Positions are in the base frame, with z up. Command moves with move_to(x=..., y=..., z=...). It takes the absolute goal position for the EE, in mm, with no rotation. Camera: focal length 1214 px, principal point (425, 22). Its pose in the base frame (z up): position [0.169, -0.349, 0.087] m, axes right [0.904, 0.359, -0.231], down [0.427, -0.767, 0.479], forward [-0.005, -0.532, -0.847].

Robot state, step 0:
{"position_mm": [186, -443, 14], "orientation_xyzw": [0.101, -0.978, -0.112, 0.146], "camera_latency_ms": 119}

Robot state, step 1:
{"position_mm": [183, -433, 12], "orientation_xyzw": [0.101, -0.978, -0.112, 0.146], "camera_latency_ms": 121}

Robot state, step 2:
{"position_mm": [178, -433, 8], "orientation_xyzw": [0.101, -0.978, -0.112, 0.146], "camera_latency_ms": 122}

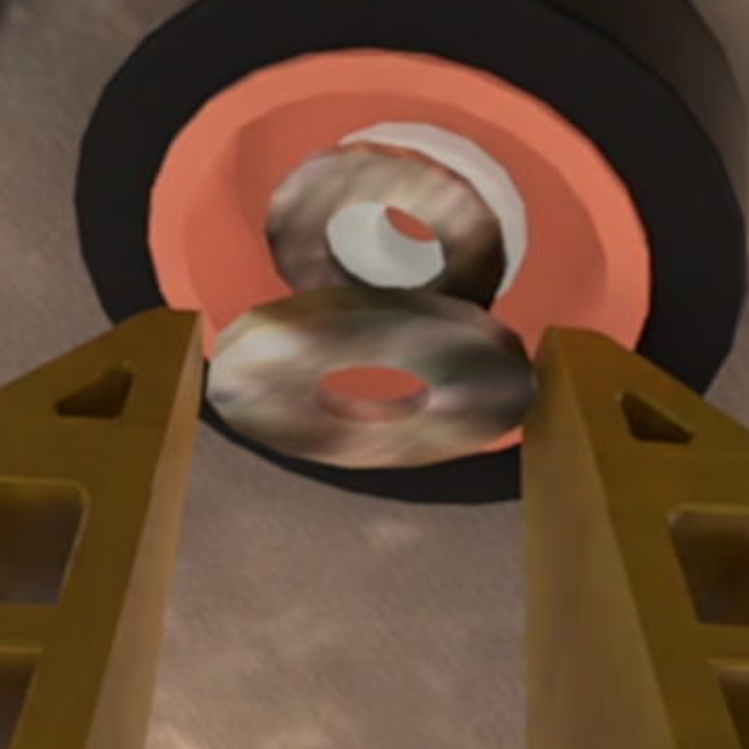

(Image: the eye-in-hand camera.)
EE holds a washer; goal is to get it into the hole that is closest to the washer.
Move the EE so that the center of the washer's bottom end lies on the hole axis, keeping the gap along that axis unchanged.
move_to(x=176, y=-432, z=8)
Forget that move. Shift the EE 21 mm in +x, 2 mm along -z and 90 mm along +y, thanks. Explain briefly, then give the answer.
Now at [178, -433, 8]
Move by [21, 90, -2]
x: 178 + 21 = 199
y: -433 + 90 = -343
z: 8 - 2 = 6
Answer: move_to(x=199, y=-343, z=6)
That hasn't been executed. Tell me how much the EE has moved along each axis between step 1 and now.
[-5, 0, -4]
